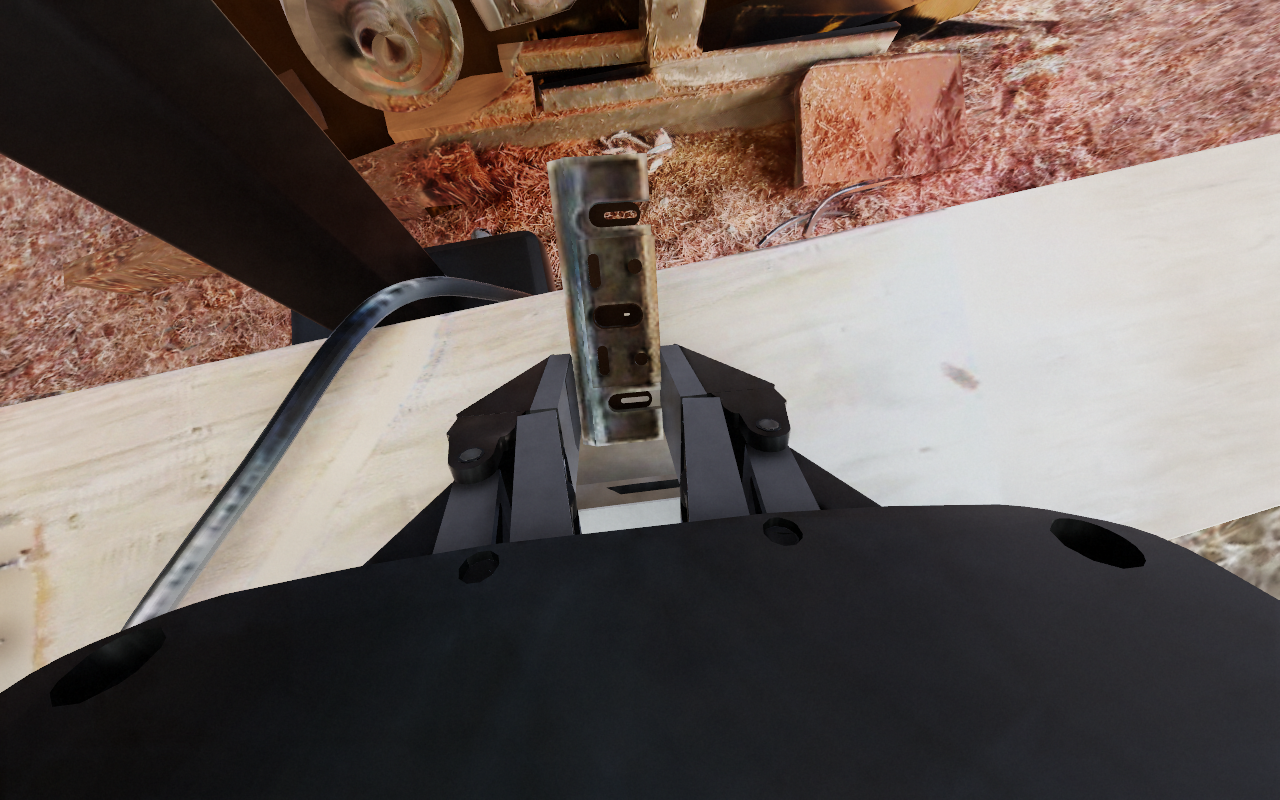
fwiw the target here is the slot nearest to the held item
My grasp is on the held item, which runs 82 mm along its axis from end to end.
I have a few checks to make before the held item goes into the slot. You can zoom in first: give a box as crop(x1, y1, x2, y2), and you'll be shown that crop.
crop(320, 40, 810, 530)
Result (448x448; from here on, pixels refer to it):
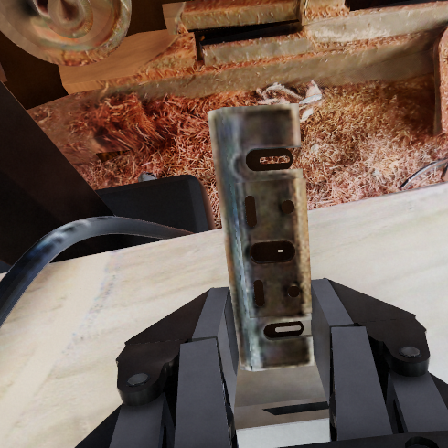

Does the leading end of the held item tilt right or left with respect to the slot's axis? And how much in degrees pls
left, 1°

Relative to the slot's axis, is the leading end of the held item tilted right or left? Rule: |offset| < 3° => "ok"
ok

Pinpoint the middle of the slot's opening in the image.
[300, 408]

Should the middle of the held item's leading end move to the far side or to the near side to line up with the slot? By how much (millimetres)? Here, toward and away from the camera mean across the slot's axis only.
near side, 2 mm

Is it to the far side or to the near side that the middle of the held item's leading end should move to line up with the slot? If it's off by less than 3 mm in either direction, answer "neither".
neither

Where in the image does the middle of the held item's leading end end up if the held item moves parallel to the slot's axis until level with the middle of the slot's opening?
[281, 407]

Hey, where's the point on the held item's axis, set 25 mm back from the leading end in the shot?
[271, 299]

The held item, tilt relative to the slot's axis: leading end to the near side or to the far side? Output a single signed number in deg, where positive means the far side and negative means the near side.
-1

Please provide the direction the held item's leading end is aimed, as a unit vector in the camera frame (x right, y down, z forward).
[0.07, 0.95, 0.31]

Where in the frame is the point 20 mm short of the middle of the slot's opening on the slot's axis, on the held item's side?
[296, 359]

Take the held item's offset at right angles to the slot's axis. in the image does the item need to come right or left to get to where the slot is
right

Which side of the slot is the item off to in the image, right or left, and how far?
Left, 7 mm

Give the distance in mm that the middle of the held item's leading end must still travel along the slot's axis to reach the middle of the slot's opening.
17 mm

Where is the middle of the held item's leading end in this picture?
[277, 367]
